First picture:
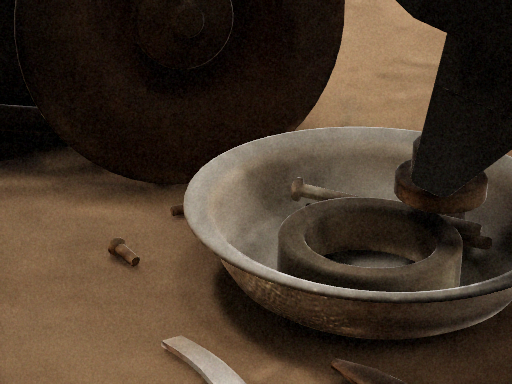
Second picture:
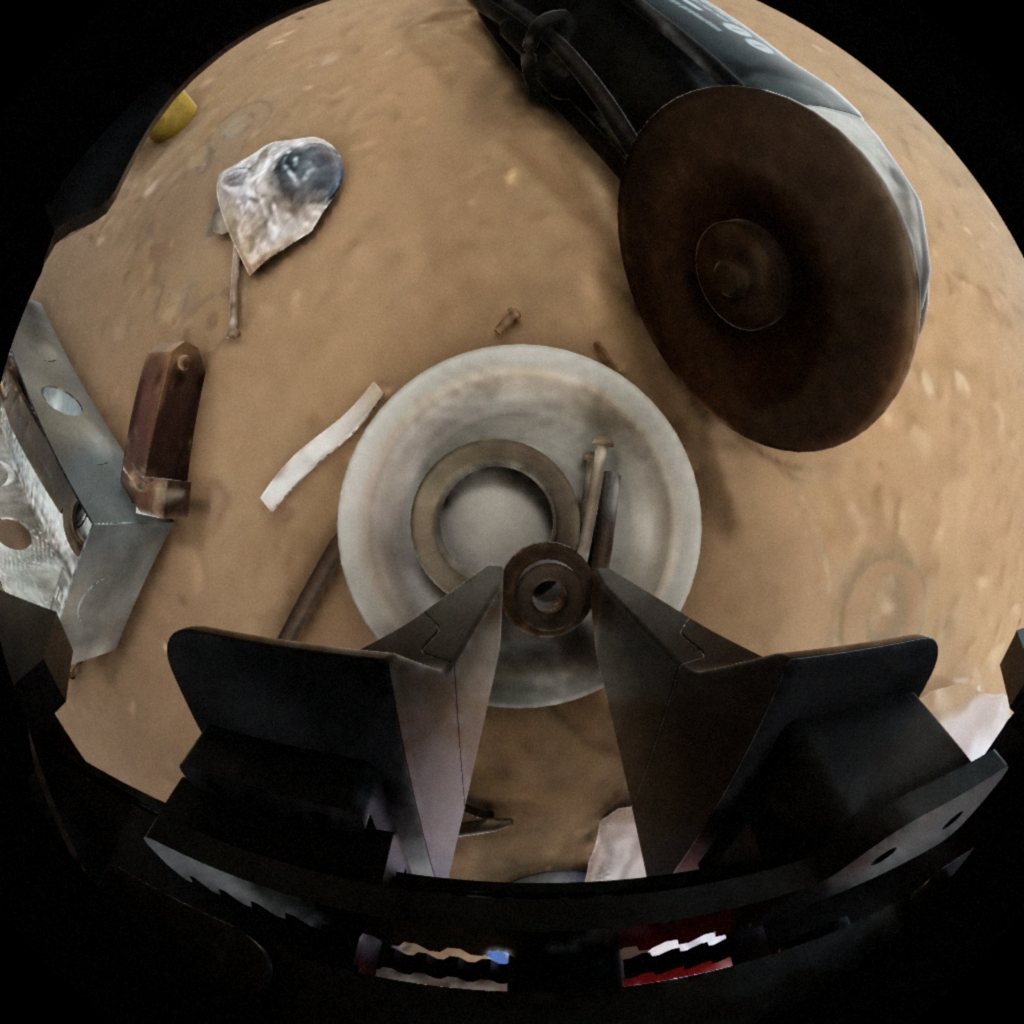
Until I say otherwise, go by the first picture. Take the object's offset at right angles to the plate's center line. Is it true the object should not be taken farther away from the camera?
Yes

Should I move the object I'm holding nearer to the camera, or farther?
I should move it nearer.

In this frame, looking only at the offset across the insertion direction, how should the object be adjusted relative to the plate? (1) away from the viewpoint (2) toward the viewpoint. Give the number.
2

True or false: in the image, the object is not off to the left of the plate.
True

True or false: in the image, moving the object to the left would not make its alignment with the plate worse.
True

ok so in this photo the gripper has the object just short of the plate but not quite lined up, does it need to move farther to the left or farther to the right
farther to the left
